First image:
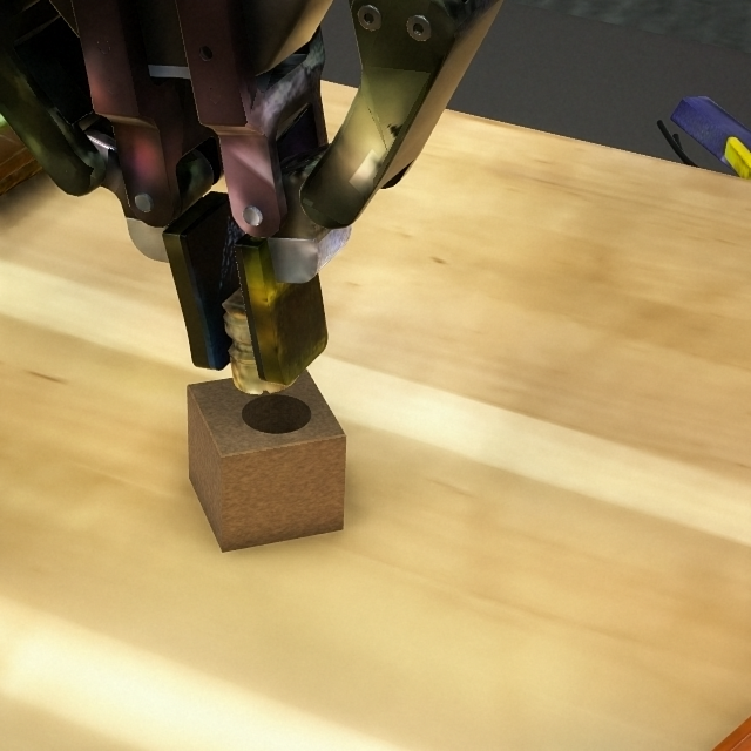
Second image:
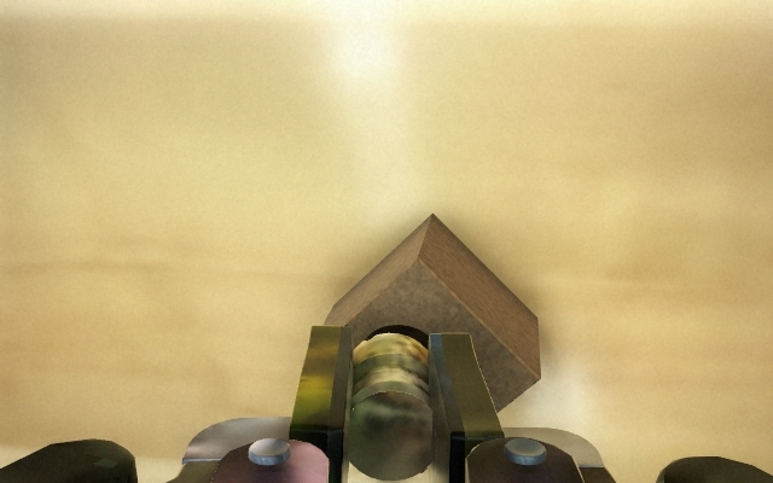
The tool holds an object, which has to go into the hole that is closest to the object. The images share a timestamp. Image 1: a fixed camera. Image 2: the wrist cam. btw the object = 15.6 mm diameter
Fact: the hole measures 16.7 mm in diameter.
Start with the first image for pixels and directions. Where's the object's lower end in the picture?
[267, 380]
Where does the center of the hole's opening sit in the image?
[276, 413]
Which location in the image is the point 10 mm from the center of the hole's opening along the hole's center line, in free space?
[276, 379]
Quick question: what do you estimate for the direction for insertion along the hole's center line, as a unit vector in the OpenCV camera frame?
[-0.04, 0.84, 0.54]
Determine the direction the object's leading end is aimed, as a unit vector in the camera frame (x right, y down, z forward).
[0.12, 0.86, 0.50]
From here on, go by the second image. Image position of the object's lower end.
[390, 372]
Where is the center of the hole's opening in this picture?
[400, 366]
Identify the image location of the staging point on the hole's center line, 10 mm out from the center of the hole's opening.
[392, 392]
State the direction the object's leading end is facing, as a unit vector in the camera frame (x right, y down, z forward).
[-0.01, -0.28, 0.96]
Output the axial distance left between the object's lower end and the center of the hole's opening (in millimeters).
12.4
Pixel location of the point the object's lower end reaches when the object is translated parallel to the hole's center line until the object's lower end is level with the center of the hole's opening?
[399, 341]
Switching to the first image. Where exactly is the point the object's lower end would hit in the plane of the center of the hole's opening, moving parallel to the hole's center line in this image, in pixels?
[266, 424]
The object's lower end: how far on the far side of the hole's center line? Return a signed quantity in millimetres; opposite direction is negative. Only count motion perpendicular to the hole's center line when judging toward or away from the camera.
-4.5
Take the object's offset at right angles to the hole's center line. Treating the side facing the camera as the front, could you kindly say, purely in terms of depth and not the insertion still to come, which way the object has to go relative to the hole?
Toward the back
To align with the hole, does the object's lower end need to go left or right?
Right
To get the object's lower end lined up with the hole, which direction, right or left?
Right
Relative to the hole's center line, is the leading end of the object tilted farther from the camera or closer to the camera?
Closer
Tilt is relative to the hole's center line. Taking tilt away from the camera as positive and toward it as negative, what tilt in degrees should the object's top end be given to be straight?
-2.9°
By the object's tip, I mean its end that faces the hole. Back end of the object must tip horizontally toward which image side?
Right
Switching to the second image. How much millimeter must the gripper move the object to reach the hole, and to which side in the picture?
1.5 mm to the right
